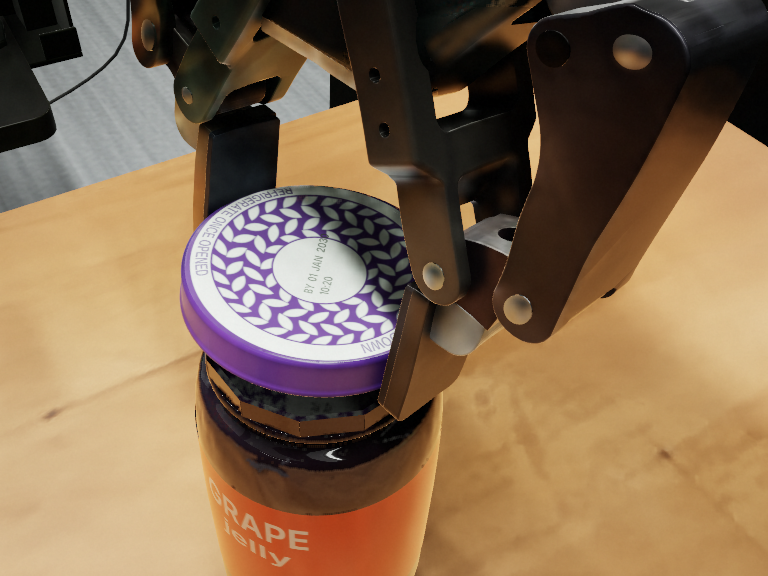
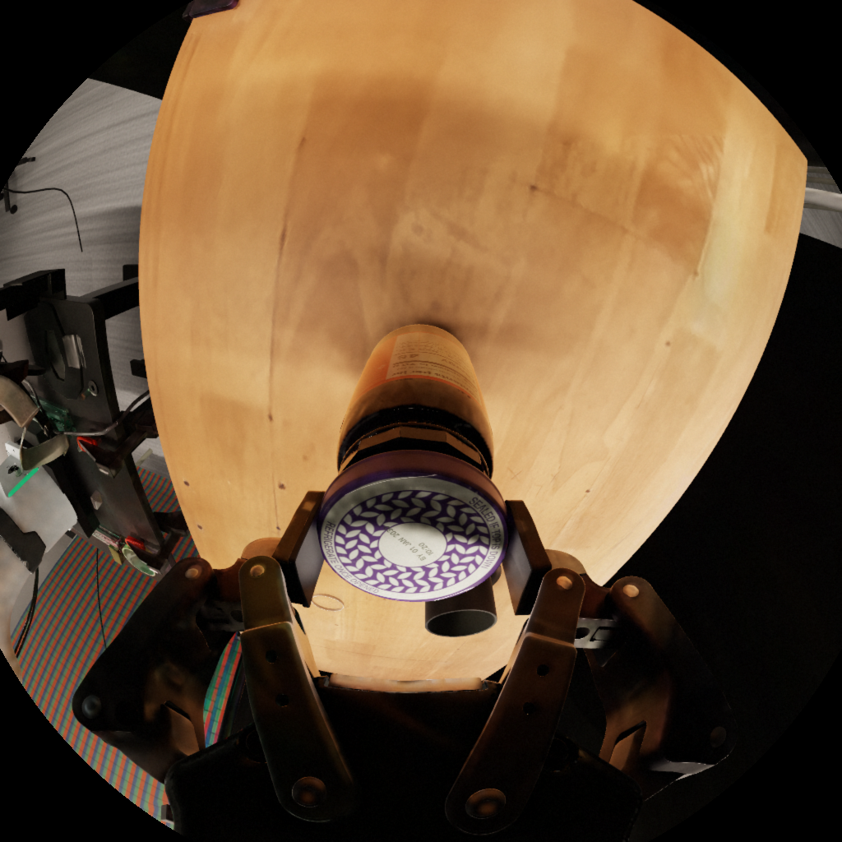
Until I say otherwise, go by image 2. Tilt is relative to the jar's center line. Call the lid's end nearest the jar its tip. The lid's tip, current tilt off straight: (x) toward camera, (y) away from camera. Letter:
y

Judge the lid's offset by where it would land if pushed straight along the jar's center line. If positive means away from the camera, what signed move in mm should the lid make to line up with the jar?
-1 mm
